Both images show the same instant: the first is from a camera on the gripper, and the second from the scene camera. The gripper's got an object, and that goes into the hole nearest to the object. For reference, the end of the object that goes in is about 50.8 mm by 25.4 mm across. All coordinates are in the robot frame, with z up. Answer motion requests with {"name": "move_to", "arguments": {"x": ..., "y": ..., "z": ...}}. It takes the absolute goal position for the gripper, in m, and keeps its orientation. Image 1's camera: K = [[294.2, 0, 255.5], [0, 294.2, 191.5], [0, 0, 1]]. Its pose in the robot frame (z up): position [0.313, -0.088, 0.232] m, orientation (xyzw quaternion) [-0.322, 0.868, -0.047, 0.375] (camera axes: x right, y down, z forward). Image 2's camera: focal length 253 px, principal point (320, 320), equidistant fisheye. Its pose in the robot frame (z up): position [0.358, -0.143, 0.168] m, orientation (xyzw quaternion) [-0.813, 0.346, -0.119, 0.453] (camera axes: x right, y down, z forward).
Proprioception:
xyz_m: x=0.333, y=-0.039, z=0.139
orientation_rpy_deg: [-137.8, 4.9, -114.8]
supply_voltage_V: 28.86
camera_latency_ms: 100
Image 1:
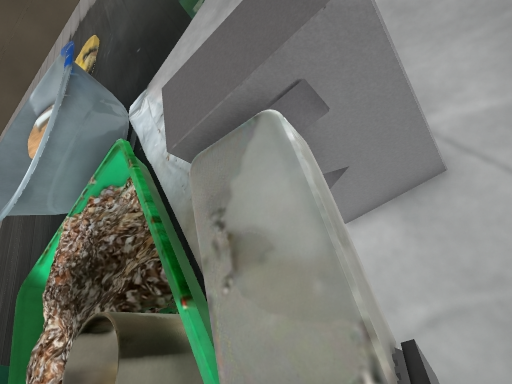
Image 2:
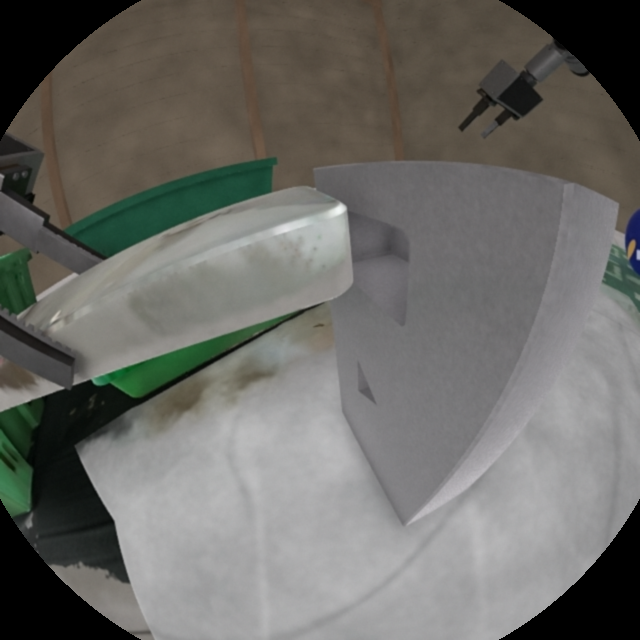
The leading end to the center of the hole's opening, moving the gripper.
{"name": "move_to", "arguments": {"x": 0.332, "y": -0.052, "z": 0.132}}

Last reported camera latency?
100 ms

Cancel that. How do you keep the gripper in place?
{"name": "move_to", "arguments": {"x": 0.333, "y": -0.039, "z": 0.139}}
